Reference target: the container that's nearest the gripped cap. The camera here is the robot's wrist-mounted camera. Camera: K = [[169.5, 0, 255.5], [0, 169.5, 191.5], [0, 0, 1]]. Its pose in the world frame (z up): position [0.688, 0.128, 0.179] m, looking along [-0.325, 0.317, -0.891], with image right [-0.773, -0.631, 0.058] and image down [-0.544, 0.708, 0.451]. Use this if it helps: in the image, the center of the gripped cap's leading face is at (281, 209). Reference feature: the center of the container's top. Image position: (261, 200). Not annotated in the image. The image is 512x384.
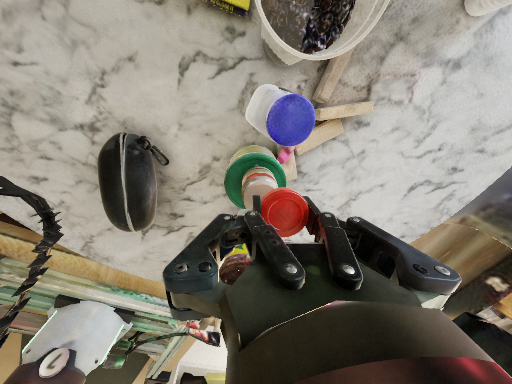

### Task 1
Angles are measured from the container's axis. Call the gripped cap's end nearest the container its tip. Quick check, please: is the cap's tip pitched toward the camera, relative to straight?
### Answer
No
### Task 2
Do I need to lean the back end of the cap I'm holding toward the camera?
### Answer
No.
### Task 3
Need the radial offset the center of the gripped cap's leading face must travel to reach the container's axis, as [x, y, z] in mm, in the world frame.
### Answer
[8.9, 14.9, 0.0]
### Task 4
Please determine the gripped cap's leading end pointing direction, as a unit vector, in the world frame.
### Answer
[-0.17, 0.16, -0.97]
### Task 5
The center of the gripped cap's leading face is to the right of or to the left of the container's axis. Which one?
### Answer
Right
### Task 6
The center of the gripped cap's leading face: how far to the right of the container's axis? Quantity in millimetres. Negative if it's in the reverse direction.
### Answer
17.3
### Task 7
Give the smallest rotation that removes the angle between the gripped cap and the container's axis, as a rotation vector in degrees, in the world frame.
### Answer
[-9, -10, 0]
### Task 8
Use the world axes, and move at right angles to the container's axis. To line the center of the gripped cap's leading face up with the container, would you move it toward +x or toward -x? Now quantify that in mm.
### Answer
+x, 8.9 mm
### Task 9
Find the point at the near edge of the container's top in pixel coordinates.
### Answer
(257, 184)
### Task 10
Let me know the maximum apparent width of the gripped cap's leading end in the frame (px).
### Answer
47 px
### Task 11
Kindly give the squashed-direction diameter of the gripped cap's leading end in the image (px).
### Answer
43 px
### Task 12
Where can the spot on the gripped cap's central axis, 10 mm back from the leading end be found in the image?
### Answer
(283, 213)
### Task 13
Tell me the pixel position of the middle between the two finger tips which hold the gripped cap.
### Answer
(279, 203)
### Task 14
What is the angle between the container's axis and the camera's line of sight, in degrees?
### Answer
30 deg
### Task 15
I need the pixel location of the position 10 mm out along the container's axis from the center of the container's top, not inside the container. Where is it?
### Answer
(262, 205)
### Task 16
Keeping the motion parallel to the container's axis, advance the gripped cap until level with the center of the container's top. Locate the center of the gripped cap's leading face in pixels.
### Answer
(276, 195)
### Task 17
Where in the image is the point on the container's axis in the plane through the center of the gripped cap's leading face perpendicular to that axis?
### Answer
(264, 215)
